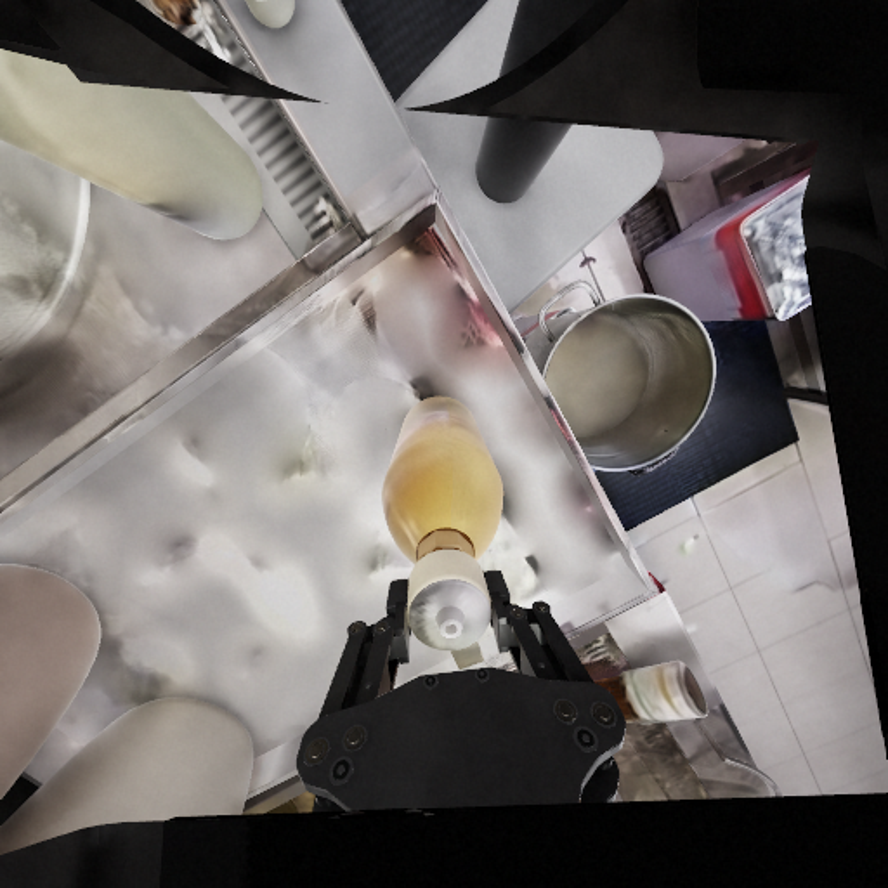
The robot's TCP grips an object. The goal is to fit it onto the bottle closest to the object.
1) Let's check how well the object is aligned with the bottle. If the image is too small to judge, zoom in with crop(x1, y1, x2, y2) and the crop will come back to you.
crop(350, 480, 530, 660)
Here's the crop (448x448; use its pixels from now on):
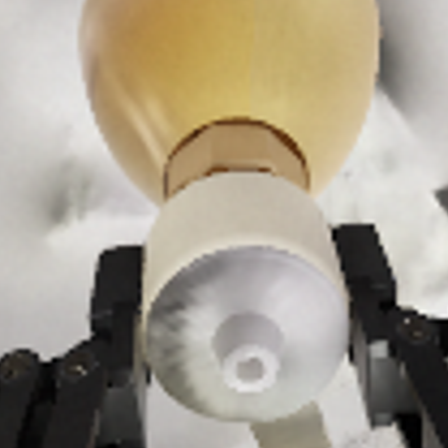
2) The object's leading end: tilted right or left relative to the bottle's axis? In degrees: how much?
0.5° left
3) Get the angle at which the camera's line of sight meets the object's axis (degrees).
34.0
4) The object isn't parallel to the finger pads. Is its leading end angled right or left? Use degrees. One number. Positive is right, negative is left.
0.9
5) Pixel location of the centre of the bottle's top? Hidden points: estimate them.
(237, 220)
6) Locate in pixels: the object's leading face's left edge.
(145, 261)
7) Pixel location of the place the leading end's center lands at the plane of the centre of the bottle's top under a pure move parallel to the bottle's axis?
(236, 212)
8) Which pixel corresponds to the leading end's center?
(239, 253)
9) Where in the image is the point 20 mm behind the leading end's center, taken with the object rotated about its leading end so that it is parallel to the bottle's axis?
(245, 331)
